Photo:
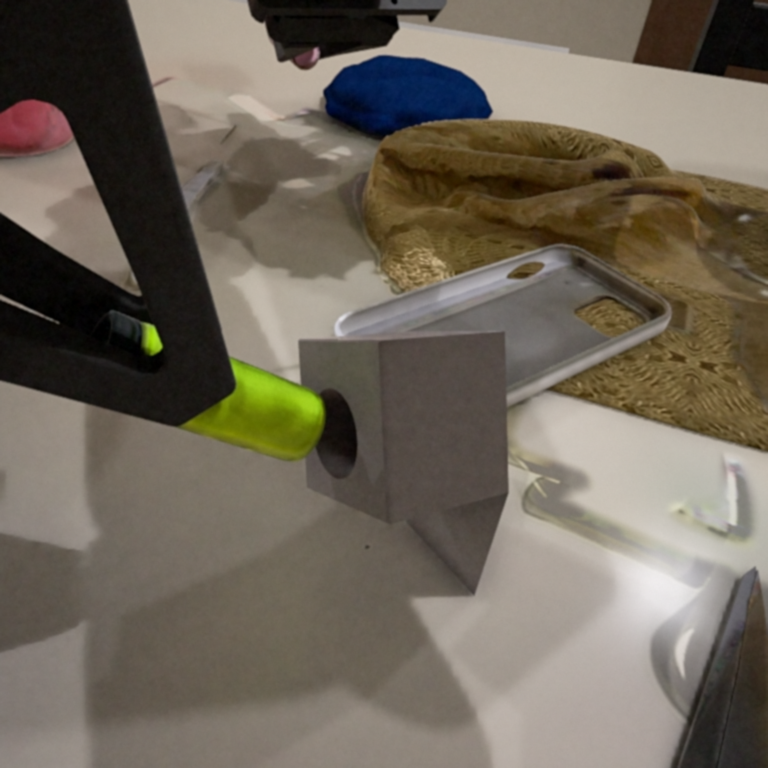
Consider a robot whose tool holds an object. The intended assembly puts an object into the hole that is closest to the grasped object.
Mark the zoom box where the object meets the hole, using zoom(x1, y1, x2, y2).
zoom(220, 300, 440, 520)
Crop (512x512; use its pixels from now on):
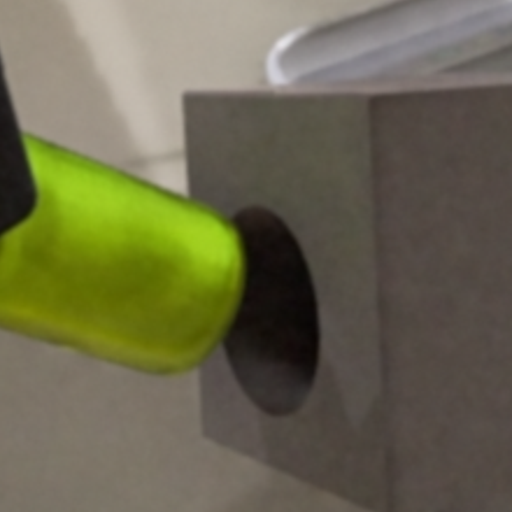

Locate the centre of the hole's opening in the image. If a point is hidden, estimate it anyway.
(264, 311)

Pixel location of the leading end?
(198, 296)

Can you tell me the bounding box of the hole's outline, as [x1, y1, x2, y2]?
[214, 204, 320, 416]

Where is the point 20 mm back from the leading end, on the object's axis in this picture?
(19, 233)

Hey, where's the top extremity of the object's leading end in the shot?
(214, 215)

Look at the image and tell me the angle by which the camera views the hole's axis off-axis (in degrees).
62°

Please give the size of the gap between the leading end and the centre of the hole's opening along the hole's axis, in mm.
7.4 mm

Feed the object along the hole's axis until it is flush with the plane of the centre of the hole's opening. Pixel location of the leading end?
(263, 286)

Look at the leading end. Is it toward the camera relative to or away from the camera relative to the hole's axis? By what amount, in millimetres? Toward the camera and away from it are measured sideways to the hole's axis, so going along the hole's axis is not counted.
Toward, 0.6 mm

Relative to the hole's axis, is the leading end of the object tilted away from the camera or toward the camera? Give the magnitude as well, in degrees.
Away, 9°

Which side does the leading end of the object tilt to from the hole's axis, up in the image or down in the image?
Down

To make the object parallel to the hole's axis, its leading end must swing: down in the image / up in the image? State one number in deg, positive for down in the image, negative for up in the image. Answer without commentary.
-24

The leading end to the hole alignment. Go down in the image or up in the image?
Down

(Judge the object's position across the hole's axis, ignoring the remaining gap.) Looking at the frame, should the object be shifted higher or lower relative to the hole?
Lower

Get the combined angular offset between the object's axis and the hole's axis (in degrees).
25°
